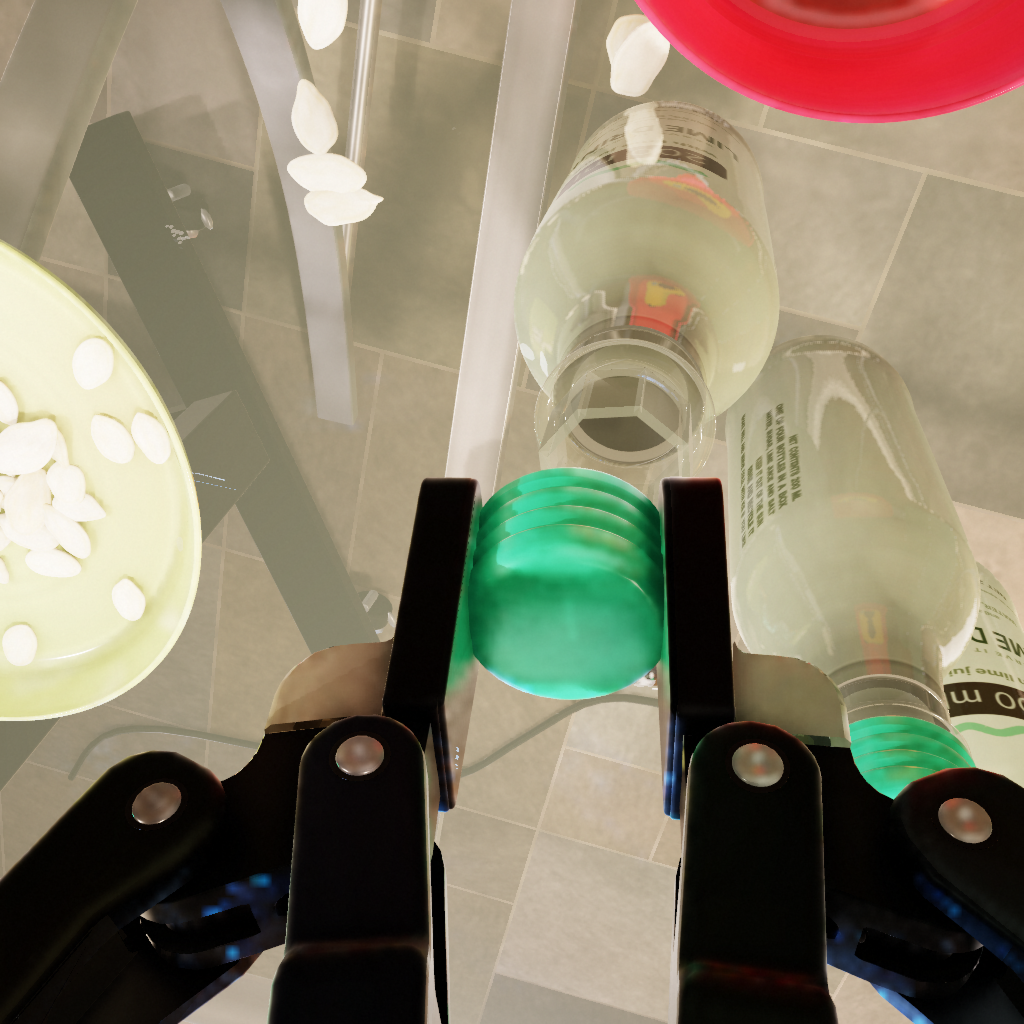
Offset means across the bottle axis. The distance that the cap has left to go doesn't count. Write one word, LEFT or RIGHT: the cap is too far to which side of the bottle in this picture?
LEFT
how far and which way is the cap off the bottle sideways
4.0 mm left
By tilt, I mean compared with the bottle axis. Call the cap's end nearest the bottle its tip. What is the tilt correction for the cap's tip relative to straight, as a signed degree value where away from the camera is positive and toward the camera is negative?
+8°
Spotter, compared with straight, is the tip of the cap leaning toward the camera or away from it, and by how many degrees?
Toward the camera, 8°
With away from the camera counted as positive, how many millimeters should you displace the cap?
-9.7 mm
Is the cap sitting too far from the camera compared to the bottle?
Yes
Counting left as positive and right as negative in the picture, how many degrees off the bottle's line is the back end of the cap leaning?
-6°
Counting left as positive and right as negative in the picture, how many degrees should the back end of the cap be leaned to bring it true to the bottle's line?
6°
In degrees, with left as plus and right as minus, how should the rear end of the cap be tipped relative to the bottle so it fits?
+6°
